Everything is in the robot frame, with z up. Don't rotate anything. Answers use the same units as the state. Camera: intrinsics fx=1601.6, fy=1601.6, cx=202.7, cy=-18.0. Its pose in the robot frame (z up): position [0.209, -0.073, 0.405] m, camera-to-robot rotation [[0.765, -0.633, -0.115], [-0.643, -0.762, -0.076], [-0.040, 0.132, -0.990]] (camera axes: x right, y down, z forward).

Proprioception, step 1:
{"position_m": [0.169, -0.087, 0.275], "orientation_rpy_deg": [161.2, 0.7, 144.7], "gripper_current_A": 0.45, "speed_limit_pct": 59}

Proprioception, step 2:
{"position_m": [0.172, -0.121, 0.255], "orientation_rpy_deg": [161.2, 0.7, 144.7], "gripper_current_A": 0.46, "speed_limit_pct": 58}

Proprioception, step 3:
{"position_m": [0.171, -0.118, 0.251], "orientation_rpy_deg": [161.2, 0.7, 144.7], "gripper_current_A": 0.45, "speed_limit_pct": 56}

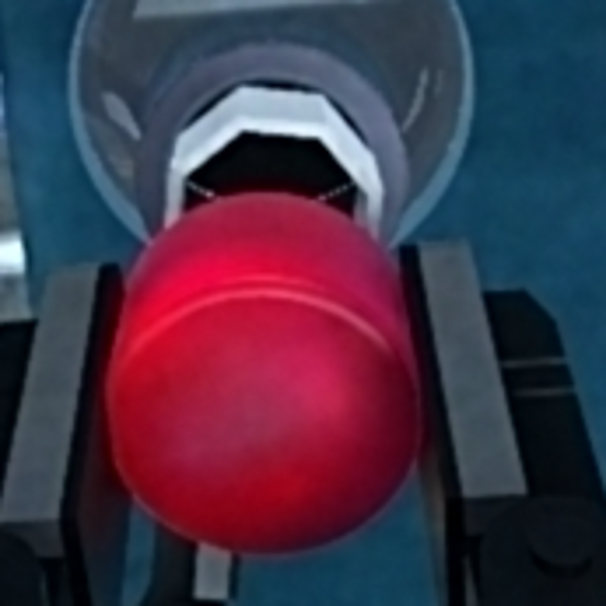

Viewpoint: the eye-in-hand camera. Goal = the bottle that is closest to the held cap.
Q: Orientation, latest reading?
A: [161.2, 0.7, 144.7]
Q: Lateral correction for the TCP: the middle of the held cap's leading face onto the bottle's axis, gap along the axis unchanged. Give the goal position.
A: [0.177, -0.112, 0.251]
